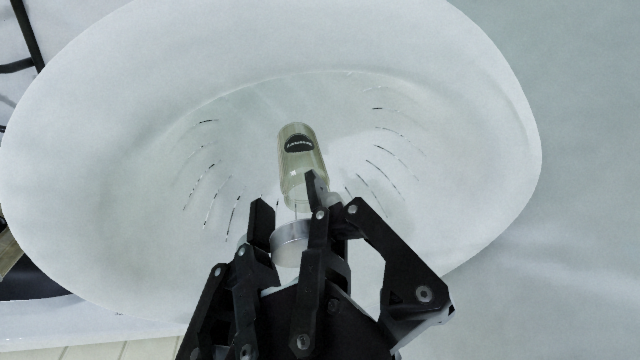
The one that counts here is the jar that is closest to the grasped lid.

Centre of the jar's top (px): (307, 198)
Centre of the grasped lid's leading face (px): (302, 235)
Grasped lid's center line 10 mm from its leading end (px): (304, 249)
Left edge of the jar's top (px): (284, 202)
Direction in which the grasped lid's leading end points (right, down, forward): [-0.20, -0.72, 0.66]
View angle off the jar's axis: 48.4°
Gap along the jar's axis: 34 mm
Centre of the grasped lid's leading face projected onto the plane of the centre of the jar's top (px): (296, 199)
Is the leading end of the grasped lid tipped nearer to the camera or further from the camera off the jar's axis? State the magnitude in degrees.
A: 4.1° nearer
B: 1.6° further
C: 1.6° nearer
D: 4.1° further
A
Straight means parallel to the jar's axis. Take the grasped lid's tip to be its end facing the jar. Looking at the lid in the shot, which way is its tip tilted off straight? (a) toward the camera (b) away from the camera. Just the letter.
a
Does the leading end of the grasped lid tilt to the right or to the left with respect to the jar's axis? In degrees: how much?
0.8° left
